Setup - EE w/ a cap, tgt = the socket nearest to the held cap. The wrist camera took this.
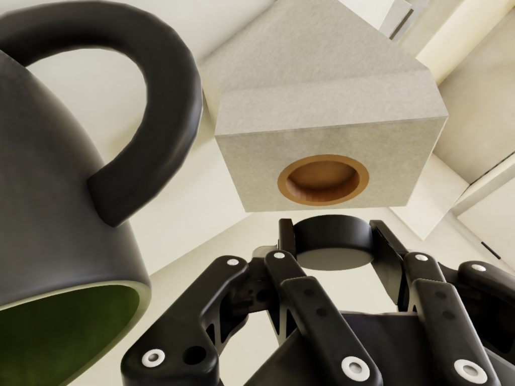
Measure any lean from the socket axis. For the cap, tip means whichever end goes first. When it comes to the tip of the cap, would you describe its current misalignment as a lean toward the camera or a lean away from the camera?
Toward
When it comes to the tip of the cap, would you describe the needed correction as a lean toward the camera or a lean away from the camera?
Away
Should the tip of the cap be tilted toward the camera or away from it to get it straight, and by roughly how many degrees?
Away from the camera, 4°
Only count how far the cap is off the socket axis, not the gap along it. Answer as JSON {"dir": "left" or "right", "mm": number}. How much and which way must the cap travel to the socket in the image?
{"dir": "left", "mm": 1.8}
